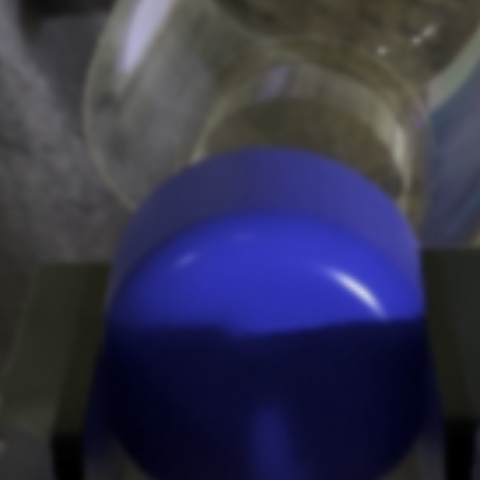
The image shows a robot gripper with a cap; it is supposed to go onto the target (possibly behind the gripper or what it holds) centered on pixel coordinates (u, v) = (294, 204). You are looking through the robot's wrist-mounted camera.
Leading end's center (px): (267, 296)
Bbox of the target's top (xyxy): [183, 98, 405, 305]
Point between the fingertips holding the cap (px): (266, 345)
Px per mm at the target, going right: 8.8
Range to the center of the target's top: 20.4 cm
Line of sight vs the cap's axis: 24 degrees
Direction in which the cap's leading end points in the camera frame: [0.04, -0.34, 0.94]
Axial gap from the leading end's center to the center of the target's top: 30 mm
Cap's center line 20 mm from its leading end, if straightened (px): (246, 388)
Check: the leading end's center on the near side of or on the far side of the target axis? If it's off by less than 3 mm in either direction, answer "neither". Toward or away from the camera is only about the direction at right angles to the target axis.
neither
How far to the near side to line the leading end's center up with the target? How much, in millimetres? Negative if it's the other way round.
-2
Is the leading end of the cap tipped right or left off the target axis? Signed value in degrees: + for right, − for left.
-5
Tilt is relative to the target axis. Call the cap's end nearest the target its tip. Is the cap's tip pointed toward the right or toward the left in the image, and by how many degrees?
Toward the left, 5°
